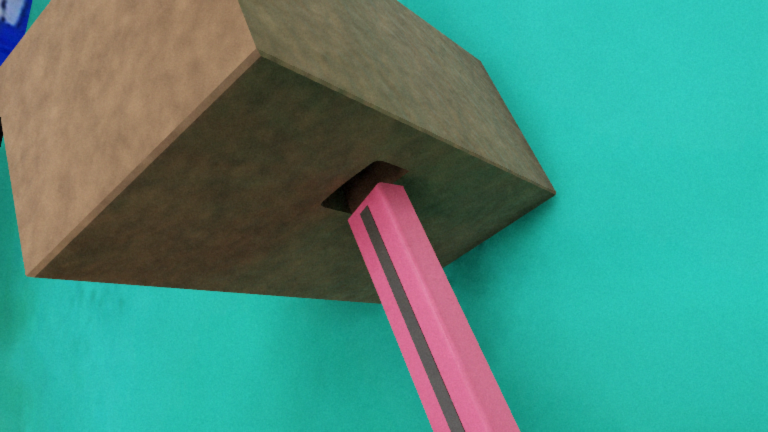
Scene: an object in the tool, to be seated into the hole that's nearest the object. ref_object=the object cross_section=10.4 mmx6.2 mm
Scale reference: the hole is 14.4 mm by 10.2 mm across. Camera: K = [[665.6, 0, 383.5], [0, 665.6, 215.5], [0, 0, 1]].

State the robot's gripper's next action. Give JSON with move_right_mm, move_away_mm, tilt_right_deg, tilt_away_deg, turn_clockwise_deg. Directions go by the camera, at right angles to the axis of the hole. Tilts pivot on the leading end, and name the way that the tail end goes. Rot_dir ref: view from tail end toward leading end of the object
{"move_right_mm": -0.6, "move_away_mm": -1.6, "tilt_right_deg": 0, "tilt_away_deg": 8, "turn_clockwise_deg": 14}
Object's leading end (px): (373, 202)
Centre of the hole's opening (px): (363, 188)
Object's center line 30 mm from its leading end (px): (439, 352)
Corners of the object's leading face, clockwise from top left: (376, 181), (402, 185), (371, 222), (345, 219)
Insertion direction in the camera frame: [-0.36, -0.83, 0.42]
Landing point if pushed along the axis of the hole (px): (368, 190)
